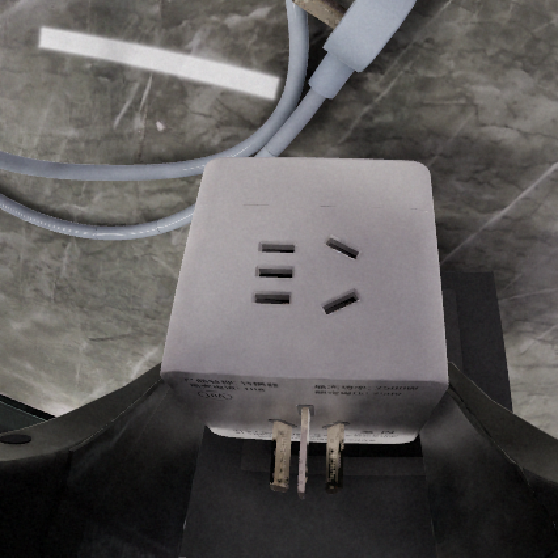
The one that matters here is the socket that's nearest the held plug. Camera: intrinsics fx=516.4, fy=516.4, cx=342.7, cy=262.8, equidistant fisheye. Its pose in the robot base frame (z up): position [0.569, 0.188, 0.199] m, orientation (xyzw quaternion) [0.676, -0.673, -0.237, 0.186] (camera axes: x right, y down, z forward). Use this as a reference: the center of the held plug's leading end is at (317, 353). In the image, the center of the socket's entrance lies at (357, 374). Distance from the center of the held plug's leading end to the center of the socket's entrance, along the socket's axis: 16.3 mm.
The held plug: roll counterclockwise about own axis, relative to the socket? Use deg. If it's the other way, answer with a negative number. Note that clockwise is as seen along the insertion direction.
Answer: +0.5
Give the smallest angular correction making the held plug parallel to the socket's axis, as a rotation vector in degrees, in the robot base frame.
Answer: [-1, 6, 3]
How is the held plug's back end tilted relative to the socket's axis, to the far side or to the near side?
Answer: near side
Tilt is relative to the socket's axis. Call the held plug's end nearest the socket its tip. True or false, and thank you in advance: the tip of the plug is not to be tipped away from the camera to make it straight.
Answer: True
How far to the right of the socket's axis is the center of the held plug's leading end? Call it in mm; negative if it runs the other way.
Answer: -12.6
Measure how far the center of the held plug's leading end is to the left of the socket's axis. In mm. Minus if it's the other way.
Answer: +12.6
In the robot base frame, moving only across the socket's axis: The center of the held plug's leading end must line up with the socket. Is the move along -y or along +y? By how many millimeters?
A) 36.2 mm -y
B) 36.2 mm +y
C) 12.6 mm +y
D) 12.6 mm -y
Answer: D
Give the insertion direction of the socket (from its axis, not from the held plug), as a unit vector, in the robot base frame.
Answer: [-0.95, 0.00, -0.31]
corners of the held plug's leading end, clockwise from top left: (242, 273), (401, 277), (405, 444), (222, 437)
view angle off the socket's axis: 25.0°
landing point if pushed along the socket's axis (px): (321, 375)
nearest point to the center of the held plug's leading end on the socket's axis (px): (356, 352)
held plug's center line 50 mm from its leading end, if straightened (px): (300, 257)
